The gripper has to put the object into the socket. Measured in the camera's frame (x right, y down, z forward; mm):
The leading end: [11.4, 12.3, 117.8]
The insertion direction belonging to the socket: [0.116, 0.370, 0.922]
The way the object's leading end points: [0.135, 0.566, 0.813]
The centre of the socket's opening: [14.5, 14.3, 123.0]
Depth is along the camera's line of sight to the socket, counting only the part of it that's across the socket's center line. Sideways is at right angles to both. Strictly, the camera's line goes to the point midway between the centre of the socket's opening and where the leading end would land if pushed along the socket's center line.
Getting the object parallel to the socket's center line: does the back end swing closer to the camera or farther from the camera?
closer

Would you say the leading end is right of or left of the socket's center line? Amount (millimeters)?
left, 2.5 mm

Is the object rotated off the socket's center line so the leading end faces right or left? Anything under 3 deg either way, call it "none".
none
